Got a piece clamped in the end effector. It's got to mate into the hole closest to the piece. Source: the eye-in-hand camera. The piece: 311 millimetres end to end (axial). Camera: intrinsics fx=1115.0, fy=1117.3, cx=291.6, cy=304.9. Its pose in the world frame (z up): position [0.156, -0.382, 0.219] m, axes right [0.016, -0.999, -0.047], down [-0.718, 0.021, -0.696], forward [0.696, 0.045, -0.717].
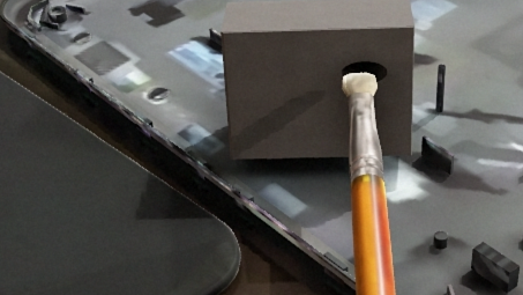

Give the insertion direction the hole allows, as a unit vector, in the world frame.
[0.98, 0.00, -0.21]
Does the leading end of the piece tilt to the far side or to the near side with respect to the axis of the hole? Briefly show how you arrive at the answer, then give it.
If it were straight, the piece would be seen about 22° from end-on
It's seen about 40° from end-on
Its rear end leans 40 - 22 = 18° to the far side, so its leading end points to the near side
=> Near side
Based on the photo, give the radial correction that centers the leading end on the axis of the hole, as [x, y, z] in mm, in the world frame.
[-0.4, -1.6, -1.6]
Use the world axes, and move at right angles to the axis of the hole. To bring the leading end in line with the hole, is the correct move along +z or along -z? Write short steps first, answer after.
Move right ≈ 1.5 mm, along [0.01, -1.00, 0.06]
Move to the far side ≈ 1.8 mm, along [-0.21, -0.06, -0.98]
z: 1.5 × 0.06 + 1.8 × -0.98 = -1.7 mm
=> -z
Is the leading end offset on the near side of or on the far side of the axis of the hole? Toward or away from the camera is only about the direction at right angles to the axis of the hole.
Near side
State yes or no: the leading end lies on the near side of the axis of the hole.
Yes
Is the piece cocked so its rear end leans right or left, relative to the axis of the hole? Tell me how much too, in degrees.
0 degrees
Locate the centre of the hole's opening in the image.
(364, 72)
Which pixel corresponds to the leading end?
(358, 73)
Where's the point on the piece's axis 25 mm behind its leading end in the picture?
(363, 134)
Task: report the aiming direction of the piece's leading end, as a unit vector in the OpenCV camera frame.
[-0.01, -0.78, 0.63]
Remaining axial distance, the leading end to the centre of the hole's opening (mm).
4.5 mm
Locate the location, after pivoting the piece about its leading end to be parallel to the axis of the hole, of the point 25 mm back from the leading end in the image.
(361, 110)
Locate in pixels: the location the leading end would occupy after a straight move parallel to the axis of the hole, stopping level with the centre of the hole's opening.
(358, 67)
